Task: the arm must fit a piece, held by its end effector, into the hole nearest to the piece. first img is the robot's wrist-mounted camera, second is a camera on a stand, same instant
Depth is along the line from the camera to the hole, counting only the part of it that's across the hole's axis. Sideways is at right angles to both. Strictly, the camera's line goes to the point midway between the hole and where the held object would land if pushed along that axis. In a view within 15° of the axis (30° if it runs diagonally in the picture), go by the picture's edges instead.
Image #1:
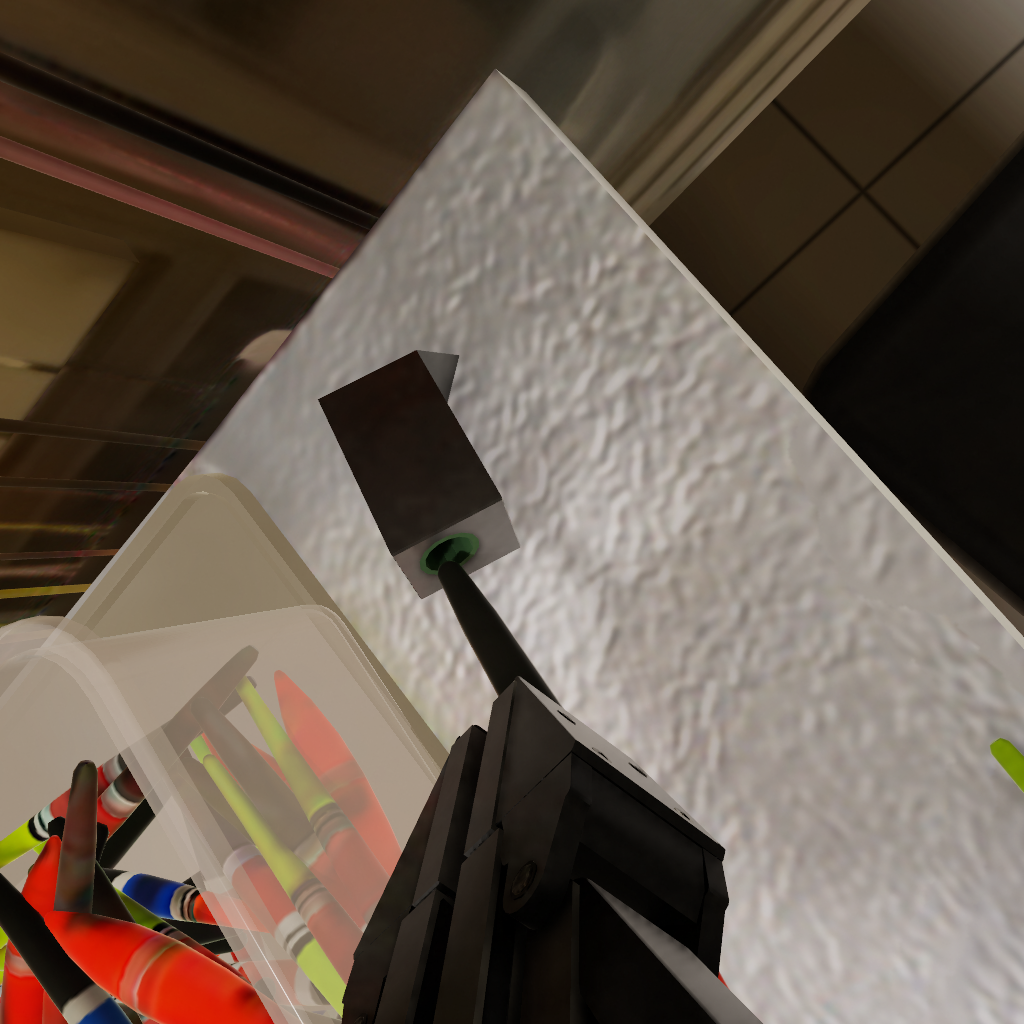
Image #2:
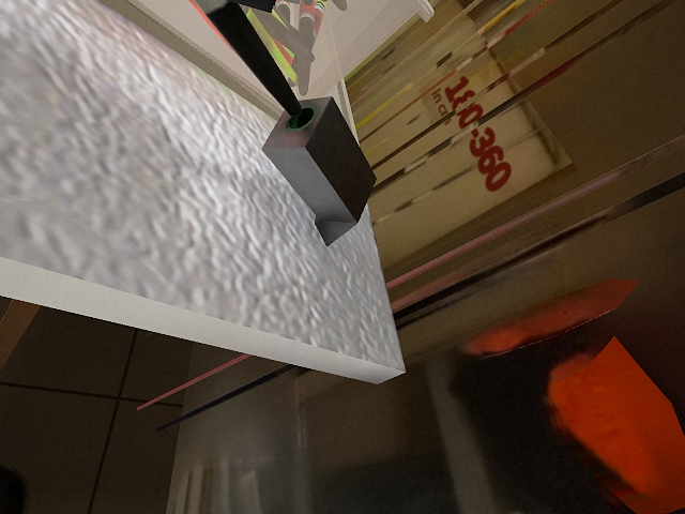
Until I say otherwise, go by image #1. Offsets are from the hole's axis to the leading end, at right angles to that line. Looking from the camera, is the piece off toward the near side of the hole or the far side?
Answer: Far side

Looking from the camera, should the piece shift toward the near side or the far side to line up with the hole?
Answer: Near side

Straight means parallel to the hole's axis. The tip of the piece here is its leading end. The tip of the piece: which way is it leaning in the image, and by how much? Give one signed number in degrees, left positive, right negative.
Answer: 4°

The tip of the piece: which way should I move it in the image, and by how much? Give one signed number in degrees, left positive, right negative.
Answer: -4°

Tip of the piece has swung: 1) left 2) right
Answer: 1

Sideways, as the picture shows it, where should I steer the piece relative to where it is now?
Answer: Further right
